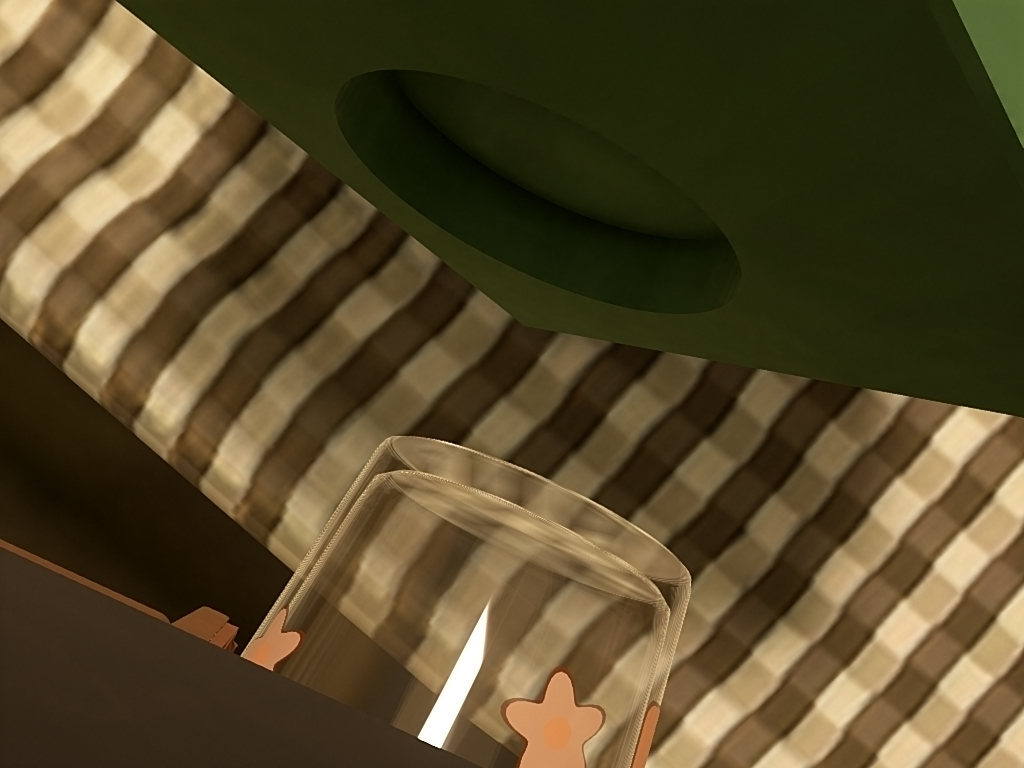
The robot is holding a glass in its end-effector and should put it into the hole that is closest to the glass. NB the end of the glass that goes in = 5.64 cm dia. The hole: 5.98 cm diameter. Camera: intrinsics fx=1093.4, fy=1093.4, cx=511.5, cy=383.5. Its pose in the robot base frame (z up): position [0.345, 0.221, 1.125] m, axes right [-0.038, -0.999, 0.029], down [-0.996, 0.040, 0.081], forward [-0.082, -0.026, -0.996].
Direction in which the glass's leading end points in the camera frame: [0.41, -0.87, 0.28]
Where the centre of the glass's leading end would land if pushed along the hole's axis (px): (620, 322)
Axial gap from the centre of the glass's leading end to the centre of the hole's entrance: 34 mm
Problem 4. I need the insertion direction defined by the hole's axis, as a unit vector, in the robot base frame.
[0.85, -0.46, -0.26]
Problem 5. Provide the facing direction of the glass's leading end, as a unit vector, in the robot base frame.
[0.83, -0.45, -0.34]
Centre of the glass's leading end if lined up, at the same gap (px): (426, 429)
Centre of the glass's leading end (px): (536, 509)
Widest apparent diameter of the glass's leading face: 338 px
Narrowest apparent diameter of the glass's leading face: 65 px
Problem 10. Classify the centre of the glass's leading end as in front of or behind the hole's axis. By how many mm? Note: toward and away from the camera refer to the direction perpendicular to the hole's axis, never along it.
32 mm behind
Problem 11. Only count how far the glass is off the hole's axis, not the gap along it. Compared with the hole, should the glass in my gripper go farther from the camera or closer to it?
It should go closer to the camera.
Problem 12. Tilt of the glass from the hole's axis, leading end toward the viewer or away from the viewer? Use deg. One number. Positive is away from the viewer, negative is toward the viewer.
5
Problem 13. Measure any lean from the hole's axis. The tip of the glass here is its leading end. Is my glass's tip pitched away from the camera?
Yes.
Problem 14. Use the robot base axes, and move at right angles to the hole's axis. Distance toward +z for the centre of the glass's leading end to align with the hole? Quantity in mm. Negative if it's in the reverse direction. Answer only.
30
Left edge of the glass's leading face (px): (384, 438)
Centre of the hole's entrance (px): (533, 206)
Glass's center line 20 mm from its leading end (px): (484, 626)
